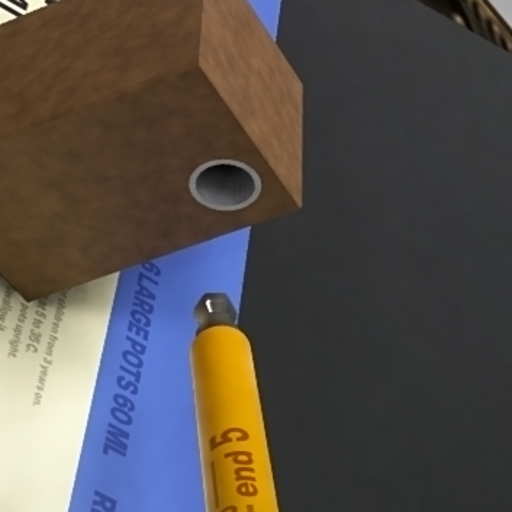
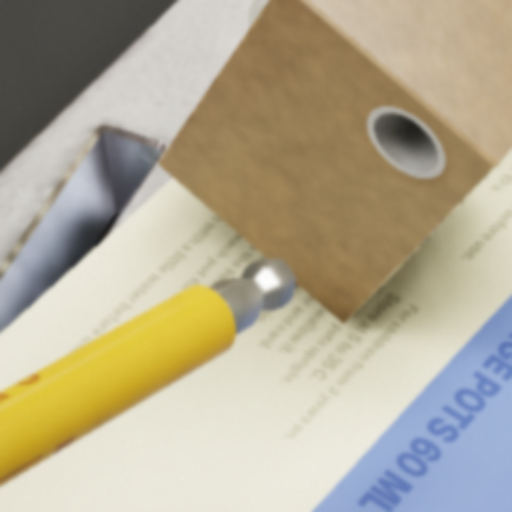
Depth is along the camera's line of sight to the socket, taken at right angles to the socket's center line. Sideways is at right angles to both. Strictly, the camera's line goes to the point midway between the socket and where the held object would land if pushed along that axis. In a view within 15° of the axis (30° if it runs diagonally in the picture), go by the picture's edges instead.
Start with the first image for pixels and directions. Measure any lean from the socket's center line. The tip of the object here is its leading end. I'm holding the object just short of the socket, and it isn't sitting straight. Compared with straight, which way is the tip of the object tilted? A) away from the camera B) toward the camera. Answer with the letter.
A

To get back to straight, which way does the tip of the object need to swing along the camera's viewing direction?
Toward the camera

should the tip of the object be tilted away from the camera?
no

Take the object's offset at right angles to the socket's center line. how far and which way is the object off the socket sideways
0.6 mm left

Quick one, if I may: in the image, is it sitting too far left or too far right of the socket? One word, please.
left

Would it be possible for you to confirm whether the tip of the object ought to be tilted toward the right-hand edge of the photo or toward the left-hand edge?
It ought to be tilted toward the right-hand edge.

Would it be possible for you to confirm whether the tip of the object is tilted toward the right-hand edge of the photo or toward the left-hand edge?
It is tilted toward the left-hand edge.
